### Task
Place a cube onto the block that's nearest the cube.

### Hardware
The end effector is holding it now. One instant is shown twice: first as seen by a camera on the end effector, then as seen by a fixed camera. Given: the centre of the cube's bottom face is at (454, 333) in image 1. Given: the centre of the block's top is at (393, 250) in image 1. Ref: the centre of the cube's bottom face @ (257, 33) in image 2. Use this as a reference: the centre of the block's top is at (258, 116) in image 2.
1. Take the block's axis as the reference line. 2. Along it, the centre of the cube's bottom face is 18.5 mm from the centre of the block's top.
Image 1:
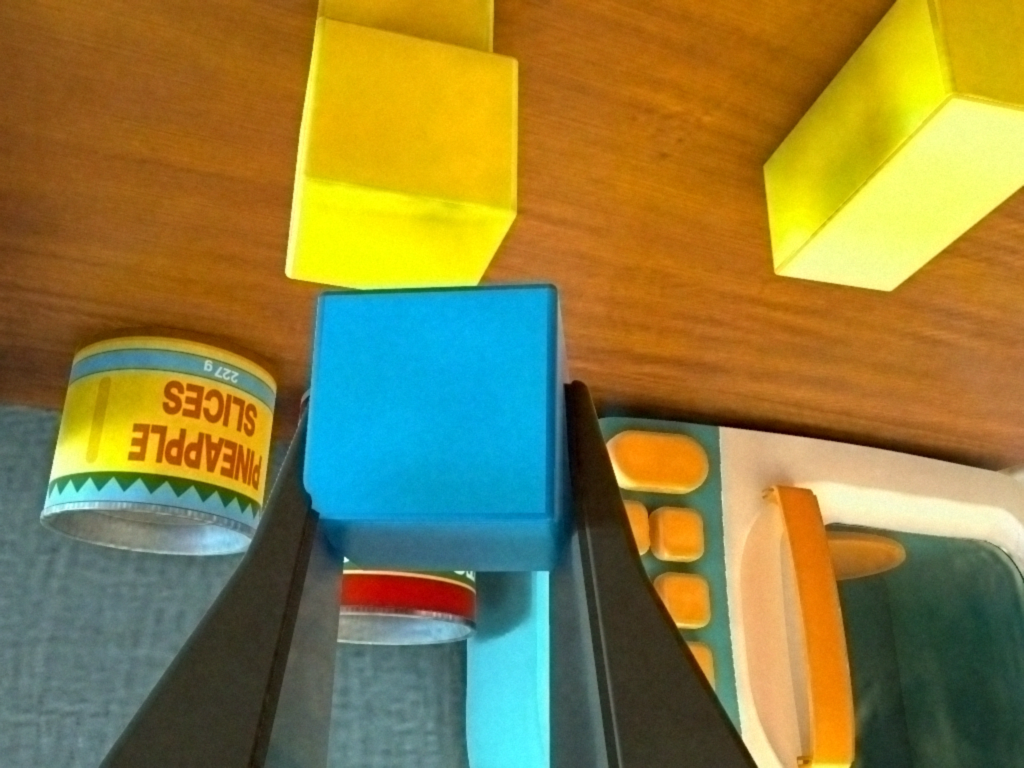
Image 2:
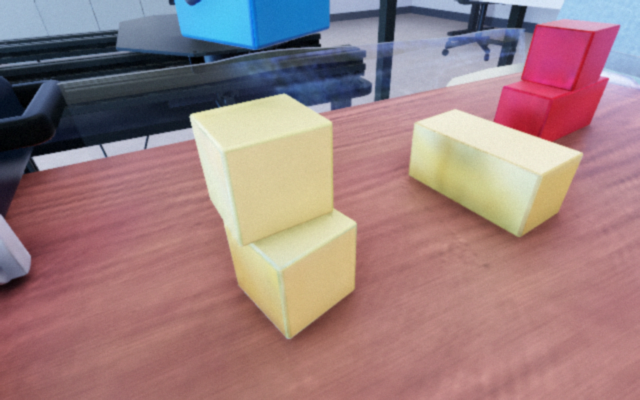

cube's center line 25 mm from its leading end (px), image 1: (445, 515)
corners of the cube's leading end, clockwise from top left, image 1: (316, 287), (557, 280), (569, 371), (371, 375)
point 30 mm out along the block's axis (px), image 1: (379, 437)
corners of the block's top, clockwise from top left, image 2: (187, 113), (285, 92), (336, 120), (220, 152)
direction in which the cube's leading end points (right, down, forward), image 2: [0.01, 0.81, 0.59]
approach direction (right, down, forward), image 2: [0.03, 0.82, 0.57]
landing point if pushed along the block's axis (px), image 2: (265, 99)
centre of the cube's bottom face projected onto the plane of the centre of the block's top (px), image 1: (459, 216)

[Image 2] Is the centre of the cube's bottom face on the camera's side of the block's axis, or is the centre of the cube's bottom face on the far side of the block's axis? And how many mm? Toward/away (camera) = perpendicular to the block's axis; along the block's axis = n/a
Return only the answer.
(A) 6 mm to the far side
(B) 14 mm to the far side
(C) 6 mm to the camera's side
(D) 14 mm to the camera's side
B

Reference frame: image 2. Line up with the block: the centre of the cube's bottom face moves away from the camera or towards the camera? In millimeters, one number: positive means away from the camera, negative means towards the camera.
-14

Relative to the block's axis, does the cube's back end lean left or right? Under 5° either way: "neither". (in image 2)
neither

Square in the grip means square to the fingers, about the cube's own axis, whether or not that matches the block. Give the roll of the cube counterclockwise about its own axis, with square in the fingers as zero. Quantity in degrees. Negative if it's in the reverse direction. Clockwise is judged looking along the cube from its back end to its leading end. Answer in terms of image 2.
10

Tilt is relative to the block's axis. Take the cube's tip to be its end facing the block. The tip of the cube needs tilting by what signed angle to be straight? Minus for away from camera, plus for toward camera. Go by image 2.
+2°

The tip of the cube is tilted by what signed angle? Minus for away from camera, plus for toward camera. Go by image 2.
-2°

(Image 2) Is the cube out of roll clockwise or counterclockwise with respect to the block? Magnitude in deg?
counterclockwise, 22°

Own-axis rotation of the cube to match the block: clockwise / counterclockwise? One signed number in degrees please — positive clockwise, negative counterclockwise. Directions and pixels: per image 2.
22
